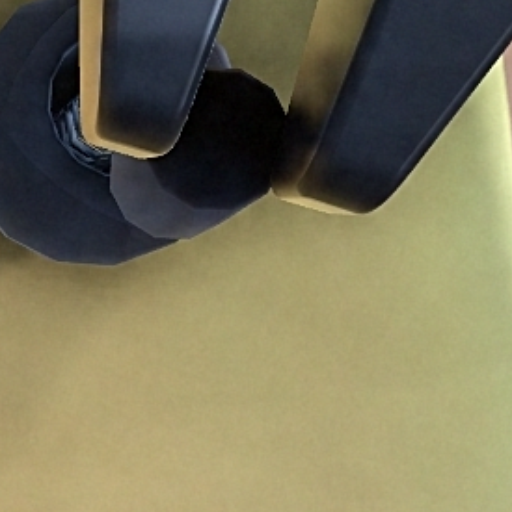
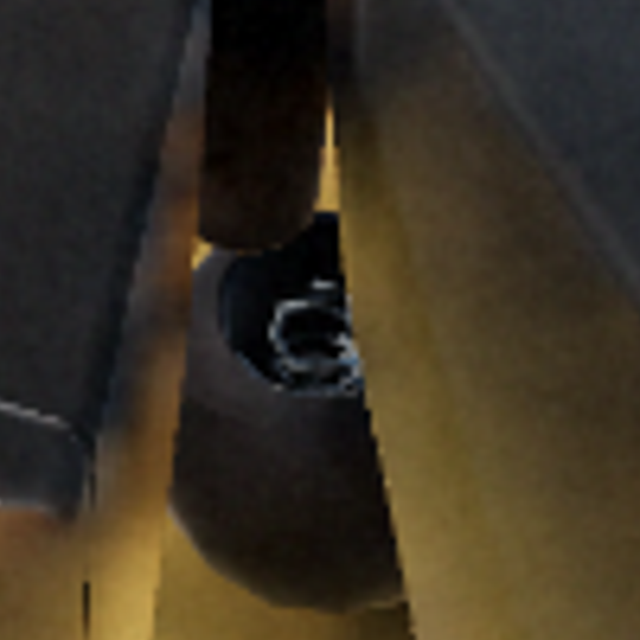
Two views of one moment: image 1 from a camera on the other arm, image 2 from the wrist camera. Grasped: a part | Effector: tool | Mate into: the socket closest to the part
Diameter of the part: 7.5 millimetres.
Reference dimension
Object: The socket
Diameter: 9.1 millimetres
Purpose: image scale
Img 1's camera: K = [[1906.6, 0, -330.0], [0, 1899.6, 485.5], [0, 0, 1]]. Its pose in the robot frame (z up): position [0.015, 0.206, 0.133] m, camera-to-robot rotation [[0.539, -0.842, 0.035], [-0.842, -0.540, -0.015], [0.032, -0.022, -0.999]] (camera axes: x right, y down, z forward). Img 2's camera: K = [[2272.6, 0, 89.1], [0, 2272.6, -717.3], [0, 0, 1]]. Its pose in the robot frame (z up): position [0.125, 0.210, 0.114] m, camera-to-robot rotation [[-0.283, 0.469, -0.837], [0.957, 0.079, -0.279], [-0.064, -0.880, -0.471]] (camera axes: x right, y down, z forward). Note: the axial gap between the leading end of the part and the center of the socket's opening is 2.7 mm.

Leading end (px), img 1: [174, 176]
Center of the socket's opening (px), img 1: [126, 100]
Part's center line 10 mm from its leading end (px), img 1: [208, 146]
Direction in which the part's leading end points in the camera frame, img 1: [0.08, 0.00, 1.00]
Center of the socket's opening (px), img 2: [319, 305]
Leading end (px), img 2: [241, 195]
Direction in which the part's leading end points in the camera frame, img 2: [-0.04, 0.91, 0.42]
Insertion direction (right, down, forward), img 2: [0.06, 0.88, 0.47]
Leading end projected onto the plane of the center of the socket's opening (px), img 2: [242, 233]
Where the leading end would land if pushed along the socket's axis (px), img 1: [160, 184]

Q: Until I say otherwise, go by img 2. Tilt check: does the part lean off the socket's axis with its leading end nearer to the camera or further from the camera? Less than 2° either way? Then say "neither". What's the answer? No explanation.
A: Nearer

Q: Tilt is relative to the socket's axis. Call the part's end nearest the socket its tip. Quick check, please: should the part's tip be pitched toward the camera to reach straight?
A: No

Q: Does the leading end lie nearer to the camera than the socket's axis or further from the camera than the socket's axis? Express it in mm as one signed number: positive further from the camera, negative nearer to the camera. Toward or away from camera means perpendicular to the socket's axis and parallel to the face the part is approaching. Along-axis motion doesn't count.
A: 4

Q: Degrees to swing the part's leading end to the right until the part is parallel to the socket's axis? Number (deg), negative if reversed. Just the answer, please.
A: 6

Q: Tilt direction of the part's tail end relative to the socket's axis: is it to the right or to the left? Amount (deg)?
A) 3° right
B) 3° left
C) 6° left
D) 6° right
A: D

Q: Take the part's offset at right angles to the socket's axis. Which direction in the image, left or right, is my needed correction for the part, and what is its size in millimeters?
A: Right, 4 mm

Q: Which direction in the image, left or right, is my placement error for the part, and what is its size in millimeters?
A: Left, 4 mm
